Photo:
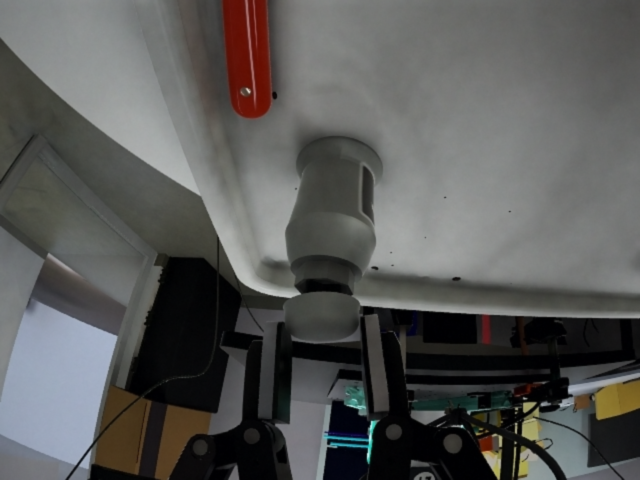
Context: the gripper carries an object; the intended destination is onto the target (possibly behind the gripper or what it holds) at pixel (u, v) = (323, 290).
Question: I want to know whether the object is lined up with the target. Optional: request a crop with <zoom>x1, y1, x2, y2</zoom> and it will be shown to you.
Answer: <zoom>260, 250, 370, 360</zoom>
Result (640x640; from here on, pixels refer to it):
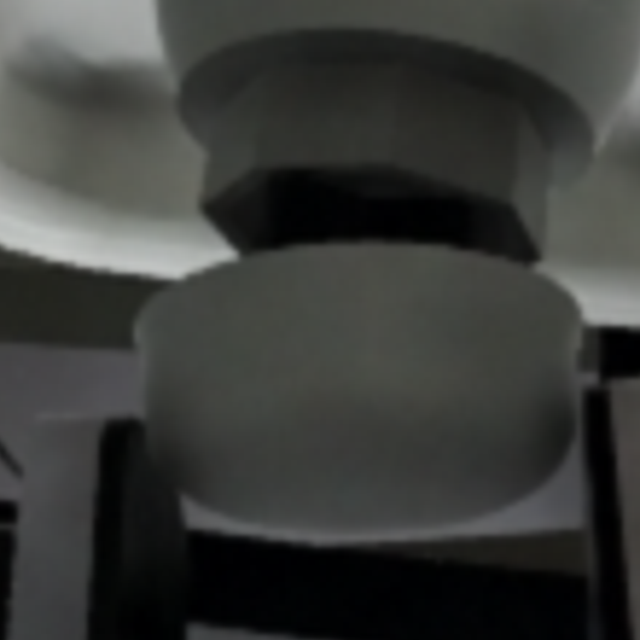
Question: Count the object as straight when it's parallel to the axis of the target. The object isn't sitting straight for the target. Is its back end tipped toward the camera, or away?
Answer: Toward
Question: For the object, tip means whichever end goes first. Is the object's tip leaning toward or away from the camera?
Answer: It's leaning away from the camera.
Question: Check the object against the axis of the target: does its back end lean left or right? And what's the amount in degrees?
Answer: Right, 8.1 degrees
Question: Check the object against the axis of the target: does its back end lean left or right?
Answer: Right
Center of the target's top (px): [371, 235]
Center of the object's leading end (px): [359, 337]
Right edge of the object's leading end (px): [581, 335]
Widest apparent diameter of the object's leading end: 450 px
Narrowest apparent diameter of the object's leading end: 172 px
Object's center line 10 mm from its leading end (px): [362, 480]
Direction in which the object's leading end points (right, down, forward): [-0.02, -0.82, 0.57]
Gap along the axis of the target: 8 mm
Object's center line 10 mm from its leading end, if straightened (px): [339, 481]
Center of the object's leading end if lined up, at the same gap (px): [357, 345]
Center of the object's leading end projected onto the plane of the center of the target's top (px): [373, 226]
